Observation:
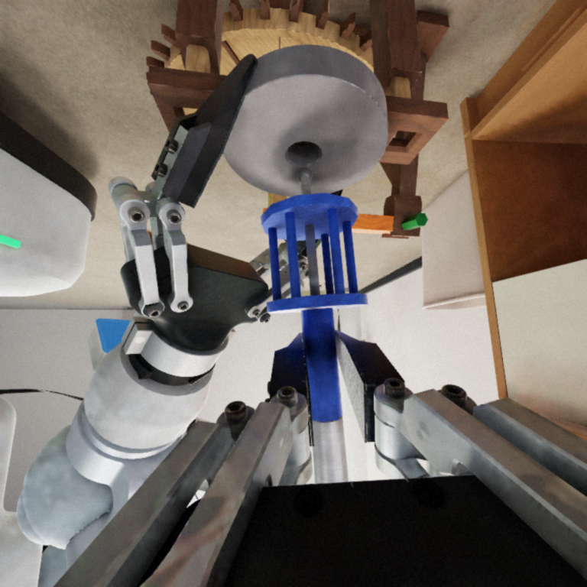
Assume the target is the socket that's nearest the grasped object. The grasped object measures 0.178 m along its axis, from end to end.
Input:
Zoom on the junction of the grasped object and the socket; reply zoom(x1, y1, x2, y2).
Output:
zoom(230, 120, 340, 230)
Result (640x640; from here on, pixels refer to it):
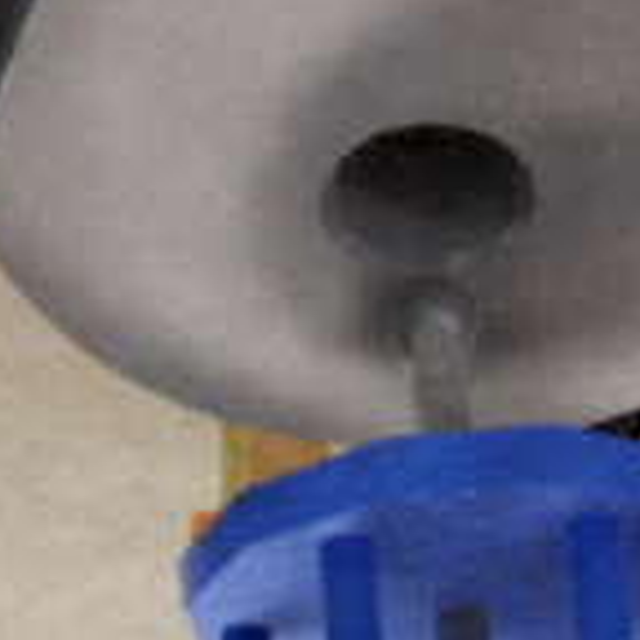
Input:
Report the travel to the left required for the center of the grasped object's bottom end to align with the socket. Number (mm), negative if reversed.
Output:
0.2
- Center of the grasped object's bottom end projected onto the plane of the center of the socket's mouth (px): [431, 274]
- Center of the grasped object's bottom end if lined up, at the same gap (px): [428, 212]
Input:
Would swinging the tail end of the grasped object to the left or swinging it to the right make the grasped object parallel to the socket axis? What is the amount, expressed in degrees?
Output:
Left, 4°
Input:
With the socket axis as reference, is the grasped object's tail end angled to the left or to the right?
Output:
Right
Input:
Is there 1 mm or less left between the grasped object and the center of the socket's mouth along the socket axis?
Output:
Yes
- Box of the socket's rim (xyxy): [328, 129, 529, 270]
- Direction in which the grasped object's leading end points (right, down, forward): [-0.08, -0.99, 0.11]
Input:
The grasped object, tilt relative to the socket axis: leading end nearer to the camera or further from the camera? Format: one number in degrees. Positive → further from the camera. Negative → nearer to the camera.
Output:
-4
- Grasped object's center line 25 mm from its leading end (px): [454, 540]
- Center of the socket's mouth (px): [428, 204]
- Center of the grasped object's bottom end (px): [431, 281]
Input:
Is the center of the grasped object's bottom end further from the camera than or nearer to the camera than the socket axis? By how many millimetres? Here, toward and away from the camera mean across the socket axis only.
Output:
Further, 9.3 mm
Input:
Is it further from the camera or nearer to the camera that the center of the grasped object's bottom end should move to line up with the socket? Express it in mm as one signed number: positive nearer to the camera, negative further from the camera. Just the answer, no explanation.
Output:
9.3
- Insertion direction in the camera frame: [0.00, -0.99, 0.16]
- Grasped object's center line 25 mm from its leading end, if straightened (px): [434, 533]
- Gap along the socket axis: 0.7 mm
